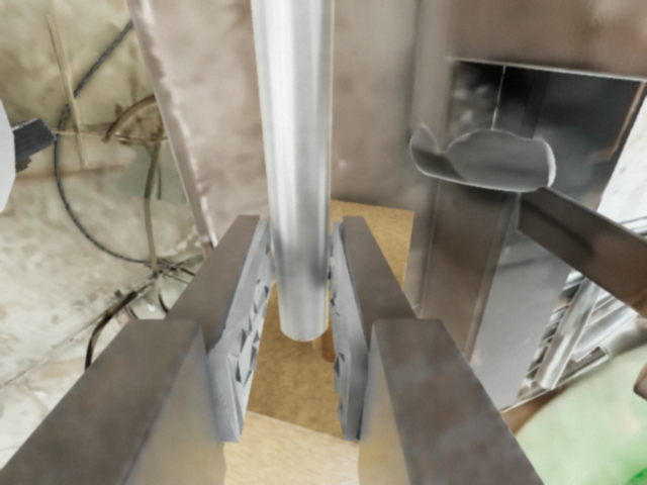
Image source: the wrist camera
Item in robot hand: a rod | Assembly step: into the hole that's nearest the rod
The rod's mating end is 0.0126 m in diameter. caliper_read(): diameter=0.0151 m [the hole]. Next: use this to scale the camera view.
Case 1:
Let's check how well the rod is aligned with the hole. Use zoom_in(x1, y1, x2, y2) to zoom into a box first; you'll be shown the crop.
zoom_in(140, 80, 510, 450)
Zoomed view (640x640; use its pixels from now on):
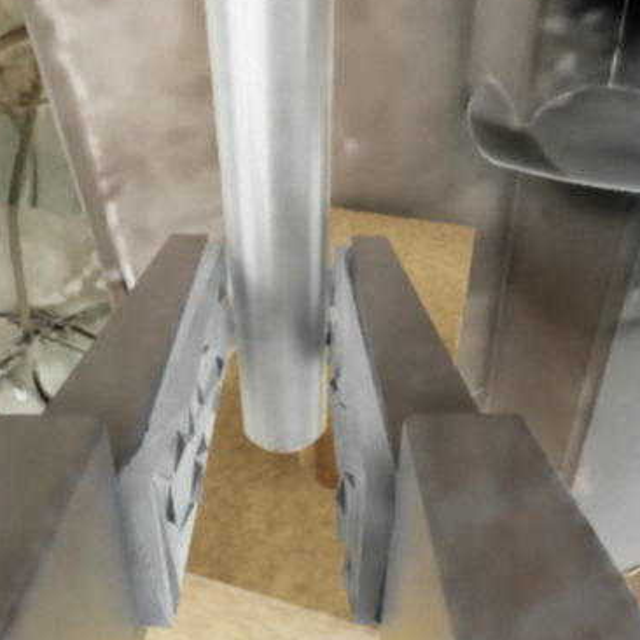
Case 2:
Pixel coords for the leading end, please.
(285,434)
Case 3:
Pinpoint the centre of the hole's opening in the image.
(347,451)
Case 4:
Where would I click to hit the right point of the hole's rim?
(397,452)
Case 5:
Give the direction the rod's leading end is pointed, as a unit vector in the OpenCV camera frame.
[0.01, 0.95, 0.32]
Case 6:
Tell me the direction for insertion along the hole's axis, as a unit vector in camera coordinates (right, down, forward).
[-0.02, 0.85, 0.53]
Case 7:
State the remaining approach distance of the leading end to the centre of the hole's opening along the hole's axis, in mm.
9.1 mm
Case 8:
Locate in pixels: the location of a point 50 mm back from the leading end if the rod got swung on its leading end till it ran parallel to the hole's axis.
(279,51)
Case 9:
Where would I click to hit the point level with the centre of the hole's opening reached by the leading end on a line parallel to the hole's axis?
(286,479)
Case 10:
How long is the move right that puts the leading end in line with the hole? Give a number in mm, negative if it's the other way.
9.1
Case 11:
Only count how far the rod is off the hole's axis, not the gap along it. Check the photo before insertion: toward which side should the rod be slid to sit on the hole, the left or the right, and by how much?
The right, 9.1 mm
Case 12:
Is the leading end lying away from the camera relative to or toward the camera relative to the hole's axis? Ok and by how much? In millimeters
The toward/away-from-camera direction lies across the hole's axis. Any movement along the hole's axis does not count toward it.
toward, 5.6 mm
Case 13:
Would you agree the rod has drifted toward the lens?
Yes
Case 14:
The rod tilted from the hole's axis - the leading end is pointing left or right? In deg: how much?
right, 2.0°
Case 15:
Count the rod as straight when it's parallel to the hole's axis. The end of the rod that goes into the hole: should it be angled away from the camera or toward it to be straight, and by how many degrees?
Away from the camera, 13.1°
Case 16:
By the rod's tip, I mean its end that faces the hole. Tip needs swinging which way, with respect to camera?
Away from the camera.
